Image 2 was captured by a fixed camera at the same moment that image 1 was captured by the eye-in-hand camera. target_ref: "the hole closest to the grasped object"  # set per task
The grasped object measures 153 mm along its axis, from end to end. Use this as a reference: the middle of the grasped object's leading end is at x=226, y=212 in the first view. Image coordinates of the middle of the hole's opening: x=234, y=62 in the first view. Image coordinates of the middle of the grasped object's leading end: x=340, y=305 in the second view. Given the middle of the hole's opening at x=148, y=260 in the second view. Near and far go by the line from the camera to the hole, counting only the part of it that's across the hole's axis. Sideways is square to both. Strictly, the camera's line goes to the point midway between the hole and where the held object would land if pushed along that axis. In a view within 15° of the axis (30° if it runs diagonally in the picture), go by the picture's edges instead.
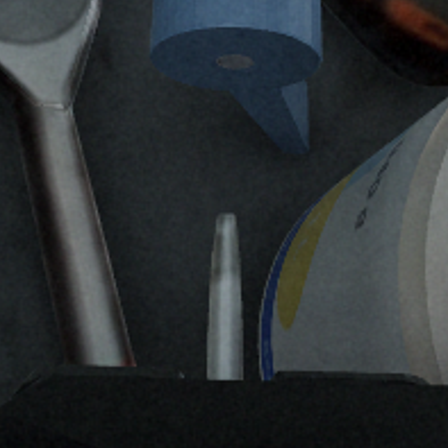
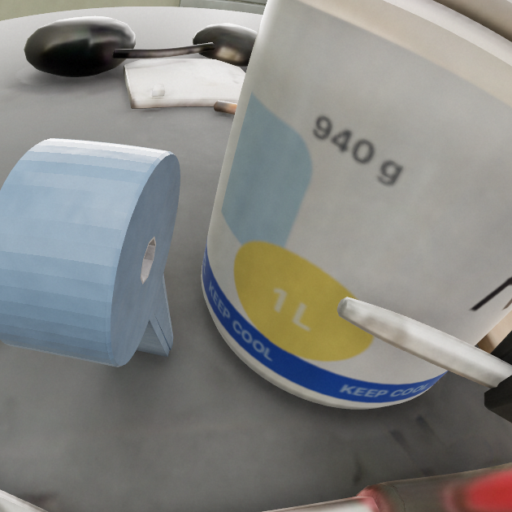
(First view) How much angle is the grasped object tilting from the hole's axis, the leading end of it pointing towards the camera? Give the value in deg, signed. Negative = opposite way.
9
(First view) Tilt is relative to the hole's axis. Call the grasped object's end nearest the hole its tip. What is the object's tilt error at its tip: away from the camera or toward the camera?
The tip is off by 9° toward the camera.
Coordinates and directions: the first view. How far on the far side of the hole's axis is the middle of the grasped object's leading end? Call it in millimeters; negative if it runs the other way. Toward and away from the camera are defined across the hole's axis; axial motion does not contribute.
-2.0
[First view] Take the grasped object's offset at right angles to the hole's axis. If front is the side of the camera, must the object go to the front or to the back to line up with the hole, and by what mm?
To the back, 2.0 mm.
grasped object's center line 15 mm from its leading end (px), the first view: x=225, y=289
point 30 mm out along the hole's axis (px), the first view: x=231, y=193
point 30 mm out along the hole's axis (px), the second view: x=313, y=300
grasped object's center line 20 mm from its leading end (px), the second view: x=428, y=344
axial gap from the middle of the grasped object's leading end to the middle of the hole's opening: 34.6 mm
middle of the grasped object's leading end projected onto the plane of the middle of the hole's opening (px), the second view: x=146, y=256
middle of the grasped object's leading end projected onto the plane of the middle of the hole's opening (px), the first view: x=231, y=58
